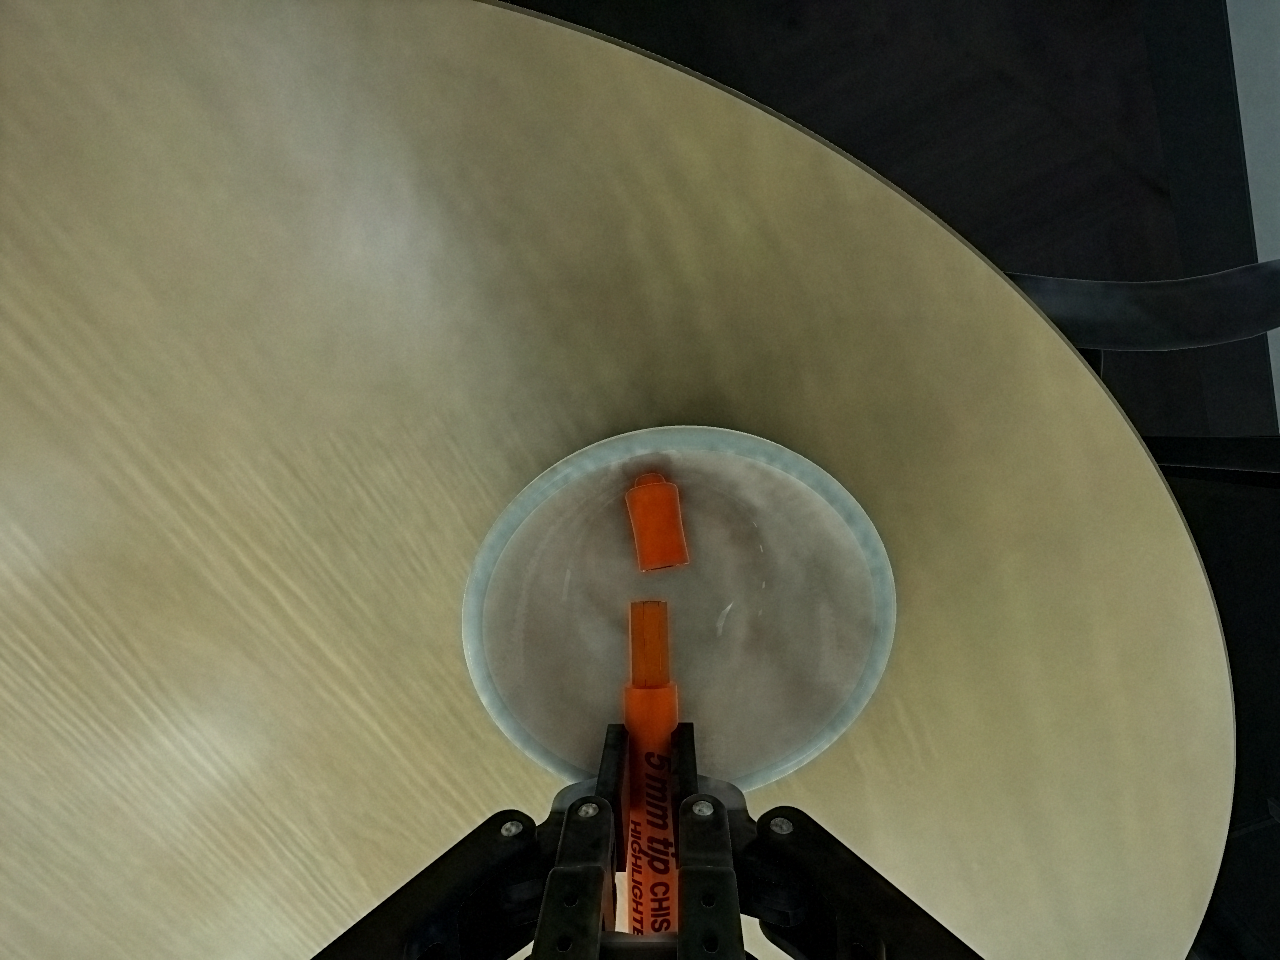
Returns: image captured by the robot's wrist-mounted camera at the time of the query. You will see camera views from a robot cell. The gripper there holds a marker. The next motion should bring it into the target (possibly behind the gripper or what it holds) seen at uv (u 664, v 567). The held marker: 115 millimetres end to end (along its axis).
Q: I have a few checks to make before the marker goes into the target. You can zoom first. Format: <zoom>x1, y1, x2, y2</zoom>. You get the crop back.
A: <zoom>550, 510, 770, 730</zoom>
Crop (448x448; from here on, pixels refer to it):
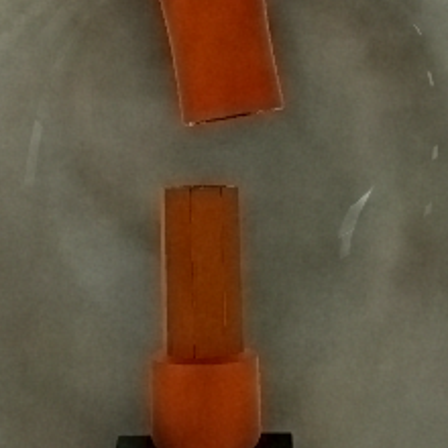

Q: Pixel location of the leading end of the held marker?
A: [198, 186]

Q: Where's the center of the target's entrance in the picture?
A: [233, 116]

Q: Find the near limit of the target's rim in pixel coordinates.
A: [234, 114]

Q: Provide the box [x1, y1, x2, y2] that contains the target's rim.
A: [191, 108, 276, 124]

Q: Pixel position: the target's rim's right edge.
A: [277, 109]

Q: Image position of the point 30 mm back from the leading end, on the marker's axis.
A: [203, 374]

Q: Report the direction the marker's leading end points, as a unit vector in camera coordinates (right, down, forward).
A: [-0.03, -0.98, 0.19]

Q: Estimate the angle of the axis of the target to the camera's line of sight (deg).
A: 88°

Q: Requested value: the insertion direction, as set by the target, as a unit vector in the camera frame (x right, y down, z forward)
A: [-0.17, -0.97, 0.19]

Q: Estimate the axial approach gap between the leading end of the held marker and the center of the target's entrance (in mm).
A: 10.5 mm

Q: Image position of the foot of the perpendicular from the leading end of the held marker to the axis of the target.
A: [244, 178]

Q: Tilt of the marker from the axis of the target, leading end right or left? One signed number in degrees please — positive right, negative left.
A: 8

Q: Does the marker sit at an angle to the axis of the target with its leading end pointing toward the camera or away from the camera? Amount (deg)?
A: 0°
